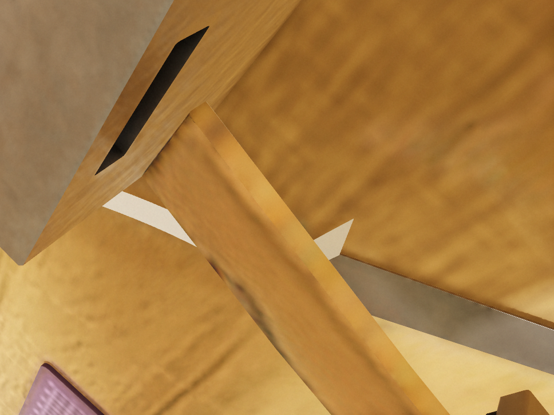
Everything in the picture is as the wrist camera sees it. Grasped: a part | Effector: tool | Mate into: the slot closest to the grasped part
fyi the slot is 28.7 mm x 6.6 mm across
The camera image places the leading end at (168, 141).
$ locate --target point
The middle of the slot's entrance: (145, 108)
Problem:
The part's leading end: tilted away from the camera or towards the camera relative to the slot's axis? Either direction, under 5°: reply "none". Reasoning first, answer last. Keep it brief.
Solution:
Leading end at (168, 141)
30 mm back along its center line: (304, 313)
If it were straight, that would be at (321, 298)
The difference has a component of 0.4 px away from the camera
At about 1.66 px/mm, that's 0.4 / 1.66 = 0.2 mm
Its tail end leans asin(0.2 / 30) = 0° that way
=> none

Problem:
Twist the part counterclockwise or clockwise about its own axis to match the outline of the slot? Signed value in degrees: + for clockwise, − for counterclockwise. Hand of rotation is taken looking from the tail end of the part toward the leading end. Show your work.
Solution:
Across its leading end, its midline runs from (160, 147) to (176, 136)
Matched to the slot, that would run from (161, 145) to (175, 137)
So it's rolled about 16° counterclockwise
=> 16

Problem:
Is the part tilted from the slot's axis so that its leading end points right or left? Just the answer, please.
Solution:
right

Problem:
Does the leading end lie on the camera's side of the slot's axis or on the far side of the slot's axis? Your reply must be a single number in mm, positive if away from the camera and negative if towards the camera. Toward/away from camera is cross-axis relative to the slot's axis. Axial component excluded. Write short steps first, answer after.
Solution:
Leading end at (168, 141), slot at (145, 108)
Gap along the axis ≈ 4.5 mm
Pushed straight in, it lands at (145, 117)
Its miss has a component of 6.2 px away from the camera
Scale that way ≈ 1.65 px/mm
Offset = 6.2 / 1.65 = 3.8 mm
=> 3.8
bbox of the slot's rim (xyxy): [93, 24, 210, 176]
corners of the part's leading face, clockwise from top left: (186, 109), (204, 97), (155, 165), (140, 175)
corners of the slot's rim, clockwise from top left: (176, 42), (210, 24), (124, 155), (93, 176)
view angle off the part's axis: 82°
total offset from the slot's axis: 3.9 mm
